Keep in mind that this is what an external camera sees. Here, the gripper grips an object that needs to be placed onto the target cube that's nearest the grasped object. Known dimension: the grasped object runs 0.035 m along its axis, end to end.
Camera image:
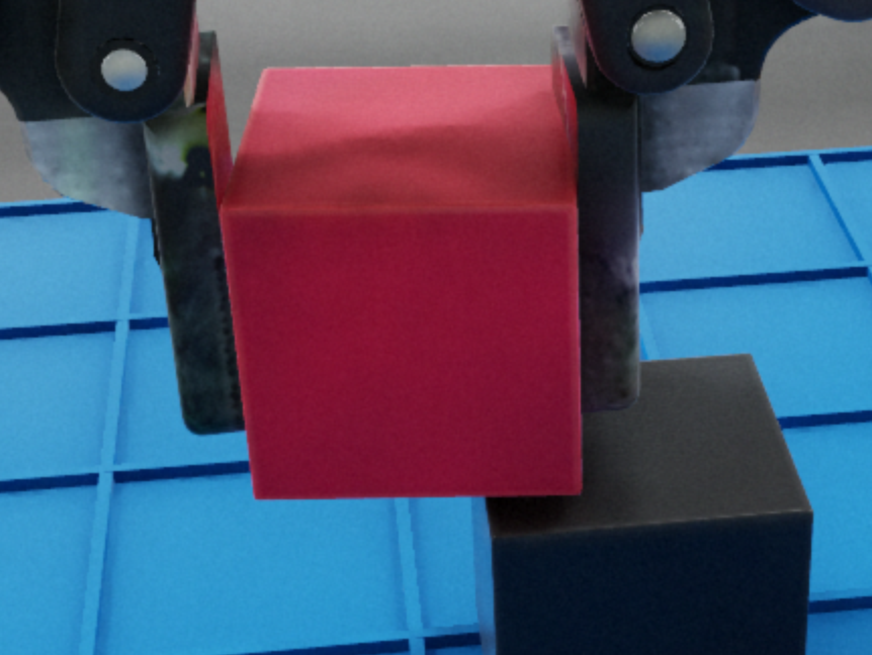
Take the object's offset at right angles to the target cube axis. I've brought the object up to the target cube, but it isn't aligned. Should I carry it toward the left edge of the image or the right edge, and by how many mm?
The right edge, 23.0 mm

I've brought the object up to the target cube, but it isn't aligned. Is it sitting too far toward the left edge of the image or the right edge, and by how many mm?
The left edge, 23.0 mm

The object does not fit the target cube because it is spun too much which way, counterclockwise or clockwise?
clockwise

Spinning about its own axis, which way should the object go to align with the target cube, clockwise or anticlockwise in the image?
It should go anticlockwise.

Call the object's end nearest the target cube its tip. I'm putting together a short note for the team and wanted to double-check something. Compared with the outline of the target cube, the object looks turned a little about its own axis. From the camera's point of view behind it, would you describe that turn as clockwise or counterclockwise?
Clockwise

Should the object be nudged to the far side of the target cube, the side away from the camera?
No

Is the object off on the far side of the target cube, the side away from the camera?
Yes

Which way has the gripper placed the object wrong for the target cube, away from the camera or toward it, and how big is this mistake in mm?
Away from the camera, 2.6 mm.
